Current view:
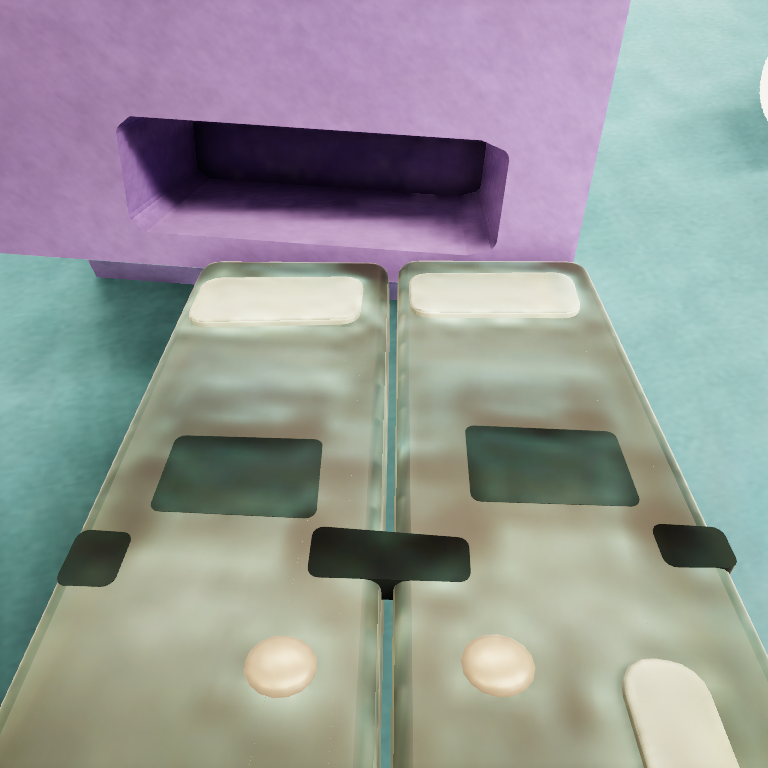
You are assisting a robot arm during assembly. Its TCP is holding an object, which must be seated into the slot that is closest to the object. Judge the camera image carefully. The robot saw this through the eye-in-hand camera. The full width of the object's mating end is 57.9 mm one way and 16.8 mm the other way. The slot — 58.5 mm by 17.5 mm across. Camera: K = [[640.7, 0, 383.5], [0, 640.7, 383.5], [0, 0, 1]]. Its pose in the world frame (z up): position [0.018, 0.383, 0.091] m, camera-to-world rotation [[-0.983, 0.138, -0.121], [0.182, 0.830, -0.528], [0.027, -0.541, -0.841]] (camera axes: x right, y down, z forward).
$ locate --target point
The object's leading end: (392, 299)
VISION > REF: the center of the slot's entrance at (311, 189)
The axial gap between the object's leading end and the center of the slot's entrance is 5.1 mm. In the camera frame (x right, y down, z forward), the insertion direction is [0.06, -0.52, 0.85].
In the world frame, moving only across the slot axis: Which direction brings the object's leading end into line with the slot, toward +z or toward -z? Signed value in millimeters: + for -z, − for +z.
-13.4
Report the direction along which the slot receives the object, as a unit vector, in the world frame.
[-0.23, -0.87, -0.44]
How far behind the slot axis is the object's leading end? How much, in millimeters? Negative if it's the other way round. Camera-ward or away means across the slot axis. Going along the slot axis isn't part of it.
11.2
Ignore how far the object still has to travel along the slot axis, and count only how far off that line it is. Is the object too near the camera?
No
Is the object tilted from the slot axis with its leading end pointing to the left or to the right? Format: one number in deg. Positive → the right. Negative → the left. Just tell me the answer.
-4.4
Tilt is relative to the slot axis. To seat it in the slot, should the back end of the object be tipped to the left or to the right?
left
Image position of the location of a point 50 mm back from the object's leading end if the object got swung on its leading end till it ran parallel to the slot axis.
(367, 520)
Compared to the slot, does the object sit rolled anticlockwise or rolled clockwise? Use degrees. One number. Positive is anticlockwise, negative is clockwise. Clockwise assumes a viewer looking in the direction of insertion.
3.5
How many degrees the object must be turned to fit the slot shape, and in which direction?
3.5° clockwise
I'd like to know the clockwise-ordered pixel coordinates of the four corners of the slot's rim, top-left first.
(113, 115), (512, 142), (494, 257), (131, 231)
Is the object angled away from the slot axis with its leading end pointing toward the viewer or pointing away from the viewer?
toward
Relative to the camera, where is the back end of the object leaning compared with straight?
Away from the camera
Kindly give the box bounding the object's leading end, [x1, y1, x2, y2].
[207, 256, 580, 337]
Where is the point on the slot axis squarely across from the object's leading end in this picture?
(306, 198)
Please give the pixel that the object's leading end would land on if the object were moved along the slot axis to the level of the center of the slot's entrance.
(394, 286)
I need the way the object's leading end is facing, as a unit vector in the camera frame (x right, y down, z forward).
[0.02, -0.64, 0.77]
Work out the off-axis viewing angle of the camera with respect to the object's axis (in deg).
32.0°
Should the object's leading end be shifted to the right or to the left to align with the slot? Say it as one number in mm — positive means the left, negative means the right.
16.9
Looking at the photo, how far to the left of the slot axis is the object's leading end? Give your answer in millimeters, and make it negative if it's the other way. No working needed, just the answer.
-16.9
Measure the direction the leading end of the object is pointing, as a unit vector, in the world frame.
[-0.20, -0.93, -0.30]
